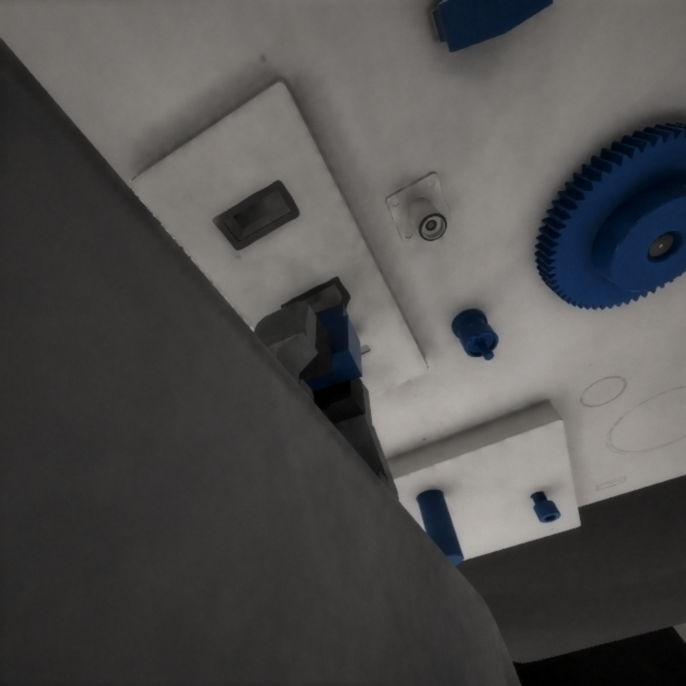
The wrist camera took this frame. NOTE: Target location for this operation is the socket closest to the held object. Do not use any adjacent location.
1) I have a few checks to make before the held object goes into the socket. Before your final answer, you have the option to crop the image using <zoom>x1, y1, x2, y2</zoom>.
<zoom>240, 240, 360, 360</zoom>
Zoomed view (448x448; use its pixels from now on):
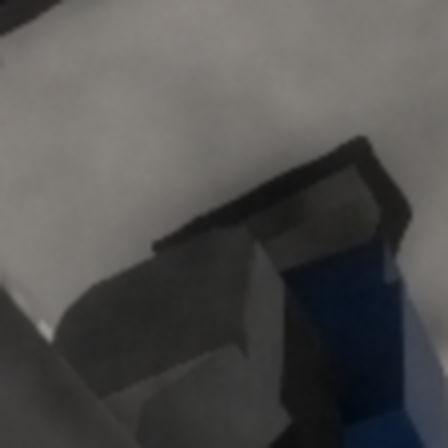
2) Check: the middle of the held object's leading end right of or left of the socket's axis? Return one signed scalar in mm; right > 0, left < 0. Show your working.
Leading end at (316,295), socket at (292,246)
Gap along the axis ≈ 4.7 mm
Pushed straight in, it lands at (313,267)
Its miss has a component of 18.5 px right
Scale that way ≈ 10.3 px/mm
Offset = 18.5 / 10.3 = 1.8 mm
Answer: +1.8
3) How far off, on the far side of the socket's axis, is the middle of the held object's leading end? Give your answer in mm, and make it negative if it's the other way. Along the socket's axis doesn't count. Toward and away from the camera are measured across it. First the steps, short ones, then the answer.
Leading end at (316,295), socket at (292,246)
Gap along the axis ≈ 4.7 mm
Pushed straight in, it lands at (313,267)
Its miss has a component of 23.5 px away from the camera
Scale that way ≈ 8.61 px/mm
Offset = 23.5 / 8.61 = 2.7 mm
Answer: +2.7
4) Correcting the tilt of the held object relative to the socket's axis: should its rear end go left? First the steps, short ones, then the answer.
Leading end at (316,295)
10 mm back along its center line: (314,362)
If it were straight, that would be at (323,360)
The difference has a component of 9.5 px left
At about 11.19 px/mm, that's 9.5 / 11.19 = 0.8 mm
Its rear end leans asin(0.8 / 10) = 5° that way, so its leading end points right
Answer: no
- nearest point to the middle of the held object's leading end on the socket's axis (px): (295,273)
